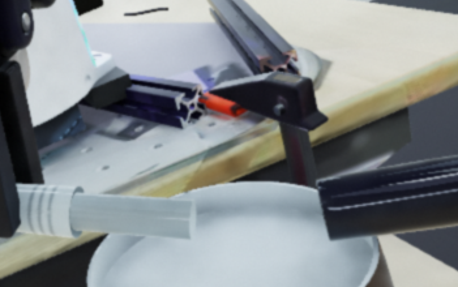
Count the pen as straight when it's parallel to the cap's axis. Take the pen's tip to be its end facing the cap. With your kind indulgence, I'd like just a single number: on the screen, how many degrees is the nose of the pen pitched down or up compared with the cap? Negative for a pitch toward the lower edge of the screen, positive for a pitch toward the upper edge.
-13°
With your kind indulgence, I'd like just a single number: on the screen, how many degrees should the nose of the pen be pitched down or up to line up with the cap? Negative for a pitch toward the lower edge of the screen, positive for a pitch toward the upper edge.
+13°
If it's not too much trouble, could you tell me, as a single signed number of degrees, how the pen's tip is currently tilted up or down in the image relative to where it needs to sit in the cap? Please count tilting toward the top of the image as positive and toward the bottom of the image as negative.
-13°
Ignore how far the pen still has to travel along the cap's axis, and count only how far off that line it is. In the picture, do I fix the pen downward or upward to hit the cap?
Fix it downward in the picture.
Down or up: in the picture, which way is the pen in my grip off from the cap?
up
